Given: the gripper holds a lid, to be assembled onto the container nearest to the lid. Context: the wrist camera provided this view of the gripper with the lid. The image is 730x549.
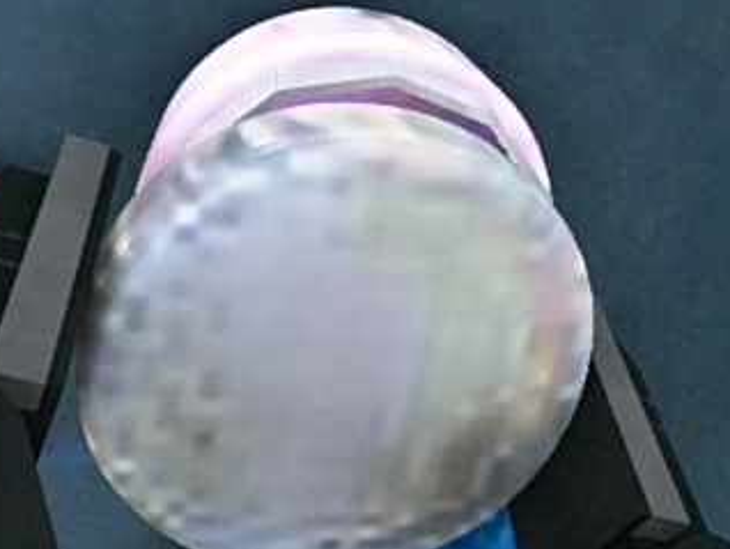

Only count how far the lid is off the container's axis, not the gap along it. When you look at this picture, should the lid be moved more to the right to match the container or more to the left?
right
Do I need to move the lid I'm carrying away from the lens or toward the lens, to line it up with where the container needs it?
I need to move it toward the lens.
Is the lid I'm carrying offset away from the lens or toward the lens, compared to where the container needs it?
It's offset away from the lens.
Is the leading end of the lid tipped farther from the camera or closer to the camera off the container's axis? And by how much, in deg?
0°
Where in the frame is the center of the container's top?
[357, 273]
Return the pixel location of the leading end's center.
[332, 335]
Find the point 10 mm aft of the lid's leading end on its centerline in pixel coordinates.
[346, 384]
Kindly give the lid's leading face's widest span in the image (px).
490 px
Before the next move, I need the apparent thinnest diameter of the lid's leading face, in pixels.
414 px
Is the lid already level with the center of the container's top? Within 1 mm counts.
no
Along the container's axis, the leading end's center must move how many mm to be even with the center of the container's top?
9.4 mm
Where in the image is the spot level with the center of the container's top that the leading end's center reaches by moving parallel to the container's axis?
[326, 295]
